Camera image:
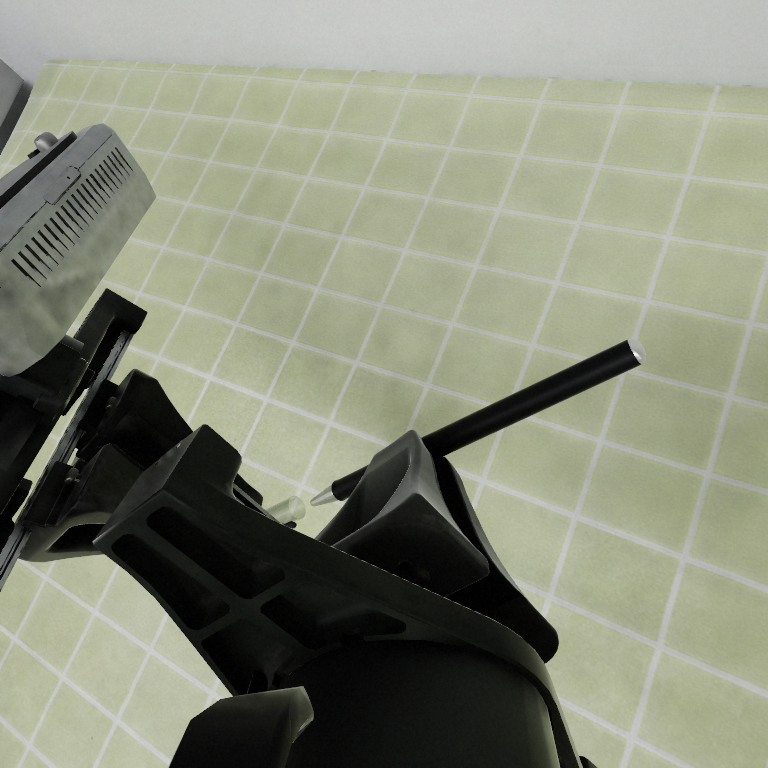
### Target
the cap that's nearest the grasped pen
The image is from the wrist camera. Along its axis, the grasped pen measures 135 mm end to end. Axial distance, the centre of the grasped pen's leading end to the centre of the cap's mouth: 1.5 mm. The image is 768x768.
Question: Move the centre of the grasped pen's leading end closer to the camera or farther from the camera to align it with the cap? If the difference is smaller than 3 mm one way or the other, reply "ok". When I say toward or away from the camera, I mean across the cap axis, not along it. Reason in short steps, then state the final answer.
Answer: Leading end at (312, 503), cap at (297, 507)
Gap along the axis ≈ 1.5 mm
Pushed straight in, it lands at (310, 504)
Its miss has a component of 13.2 px farther from the camera
Scale that way ≈ 1.64 px/mm
Offset = 13.2 / 1.64 = 8.0 mm
Final answer: closer

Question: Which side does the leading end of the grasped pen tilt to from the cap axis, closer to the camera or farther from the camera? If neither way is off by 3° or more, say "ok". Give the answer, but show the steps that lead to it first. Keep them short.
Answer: Leading end at (312, 503)
50 mm back along its center line: (406, 459)
If it were straight, that would be at (411, 457)
The difference has a component of 5.4 px closer to the camera
At about 1.29 px/mm, that's 5.4 / 1.29 = 4.2 mm
Its rear end leans asin(4.2 / 50) = 5° that way, so its leading end points farther from the camera
Final answer: farther

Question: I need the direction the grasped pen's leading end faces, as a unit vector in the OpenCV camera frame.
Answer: [-0.74, 0.43, 0.52]
